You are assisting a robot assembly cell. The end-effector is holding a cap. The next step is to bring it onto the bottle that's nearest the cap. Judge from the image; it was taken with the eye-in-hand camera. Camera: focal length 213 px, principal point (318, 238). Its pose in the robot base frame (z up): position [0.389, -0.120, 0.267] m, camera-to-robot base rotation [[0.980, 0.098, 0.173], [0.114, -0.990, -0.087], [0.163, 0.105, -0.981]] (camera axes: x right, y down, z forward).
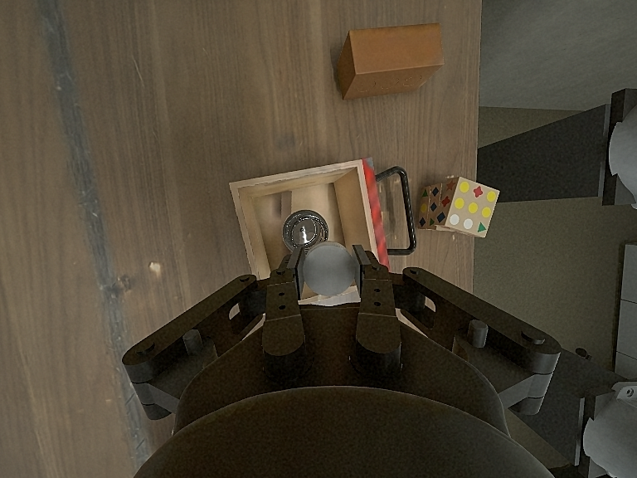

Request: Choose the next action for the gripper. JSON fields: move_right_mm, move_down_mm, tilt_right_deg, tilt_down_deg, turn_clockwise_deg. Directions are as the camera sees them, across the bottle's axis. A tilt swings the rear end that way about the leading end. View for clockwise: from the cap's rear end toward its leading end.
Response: {"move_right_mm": -11.5, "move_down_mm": -20.1, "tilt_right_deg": 12, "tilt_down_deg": -1, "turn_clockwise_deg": 0}
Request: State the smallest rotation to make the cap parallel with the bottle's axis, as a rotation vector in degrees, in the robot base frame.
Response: [-2, 11, 0]
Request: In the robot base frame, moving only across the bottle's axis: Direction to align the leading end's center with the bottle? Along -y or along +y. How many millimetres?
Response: +y, 19 mm
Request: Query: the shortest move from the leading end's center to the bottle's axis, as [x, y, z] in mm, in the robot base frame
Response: [-13.7, 18.7, 0.0]
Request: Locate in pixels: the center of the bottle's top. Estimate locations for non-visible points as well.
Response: (309, 235)
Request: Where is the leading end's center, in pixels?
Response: (328, 264)
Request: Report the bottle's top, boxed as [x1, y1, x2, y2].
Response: [290, 216, 327, 254]
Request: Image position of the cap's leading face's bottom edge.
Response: (328, 287)
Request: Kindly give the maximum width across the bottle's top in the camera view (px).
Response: 38 px
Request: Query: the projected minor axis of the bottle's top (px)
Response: 37 px
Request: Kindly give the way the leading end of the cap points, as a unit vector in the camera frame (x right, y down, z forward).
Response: [0.04, -0.12, 0.99]
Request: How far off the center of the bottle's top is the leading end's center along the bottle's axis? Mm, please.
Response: Can't tell exactly from nearly end-on: probably 22 to 41 mm. A side view would settle it.
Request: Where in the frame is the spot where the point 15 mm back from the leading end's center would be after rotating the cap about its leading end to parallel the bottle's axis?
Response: (332, 269)
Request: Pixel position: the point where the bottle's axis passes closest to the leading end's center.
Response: (313, 238)
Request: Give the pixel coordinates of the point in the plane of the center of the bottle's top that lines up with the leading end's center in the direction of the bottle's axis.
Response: (322, 258)
